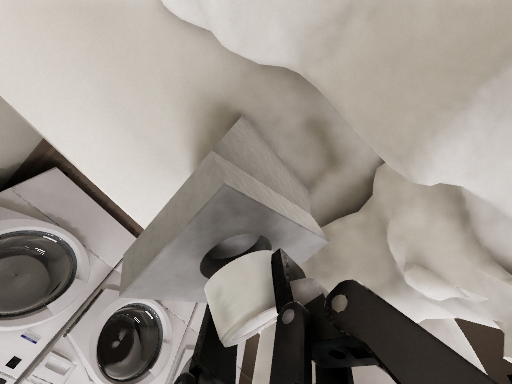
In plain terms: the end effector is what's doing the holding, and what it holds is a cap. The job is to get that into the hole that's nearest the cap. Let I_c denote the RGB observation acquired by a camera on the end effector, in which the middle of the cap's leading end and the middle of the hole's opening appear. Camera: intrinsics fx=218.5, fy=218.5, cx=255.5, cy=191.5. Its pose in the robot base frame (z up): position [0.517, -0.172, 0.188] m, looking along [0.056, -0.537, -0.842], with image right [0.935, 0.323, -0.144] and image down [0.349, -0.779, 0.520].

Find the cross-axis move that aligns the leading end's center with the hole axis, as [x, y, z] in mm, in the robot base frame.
[0.6, -1.9, -0.4]
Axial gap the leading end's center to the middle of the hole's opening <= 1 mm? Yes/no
no
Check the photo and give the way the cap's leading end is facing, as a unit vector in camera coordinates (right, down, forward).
[-0.42, -0.69, 0.59]
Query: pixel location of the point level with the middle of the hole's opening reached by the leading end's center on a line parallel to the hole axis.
x=238, y=257
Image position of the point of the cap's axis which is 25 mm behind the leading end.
x=262, y=317
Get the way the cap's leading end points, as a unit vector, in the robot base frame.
[-0.60, 0.09, -0.79]
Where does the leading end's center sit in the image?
x=243, y=272
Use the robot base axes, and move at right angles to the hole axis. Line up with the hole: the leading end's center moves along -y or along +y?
-y
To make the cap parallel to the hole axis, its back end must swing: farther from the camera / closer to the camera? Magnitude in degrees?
closer, 8°
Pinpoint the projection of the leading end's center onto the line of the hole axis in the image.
x=243, y=274
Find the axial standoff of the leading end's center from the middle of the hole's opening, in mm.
10.3 mm
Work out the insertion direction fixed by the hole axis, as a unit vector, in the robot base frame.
[-0.50, 0.00, -0.87]
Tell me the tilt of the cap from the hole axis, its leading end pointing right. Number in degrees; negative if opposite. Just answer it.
-4
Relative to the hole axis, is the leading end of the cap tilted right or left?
left
